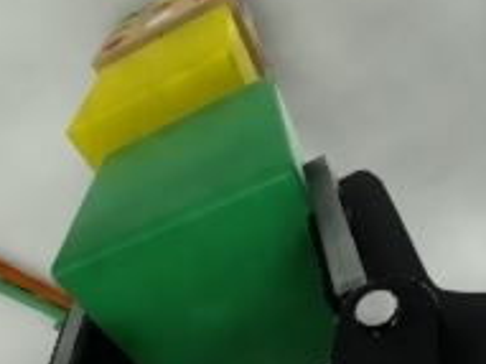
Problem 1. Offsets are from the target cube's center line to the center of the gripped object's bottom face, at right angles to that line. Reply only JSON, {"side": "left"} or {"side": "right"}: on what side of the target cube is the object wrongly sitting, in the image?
{"side": "right"}
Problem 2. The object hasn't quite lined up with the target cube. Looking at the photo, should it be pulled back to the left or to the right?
It should be pulled back to the left.
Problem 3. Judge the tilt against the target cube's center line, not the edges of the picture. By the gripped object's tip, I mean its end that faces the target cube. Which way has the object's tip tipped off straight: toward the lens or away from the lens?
Away from the lens, by 3°.
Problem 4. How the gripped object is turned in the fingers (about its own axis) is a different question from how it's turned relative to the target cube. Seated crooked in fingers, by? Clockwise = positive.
+5°
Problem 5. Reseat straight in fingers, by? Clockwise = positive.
-5°
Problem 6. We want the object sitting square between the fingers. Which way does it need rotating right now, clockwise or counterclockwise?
It needs rotating counterclockwise, by 5°.
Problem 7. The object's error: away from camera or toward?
Away from the camera.
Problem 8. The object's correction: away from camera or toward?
Toward the camera.
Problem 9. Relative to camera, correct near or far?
Near
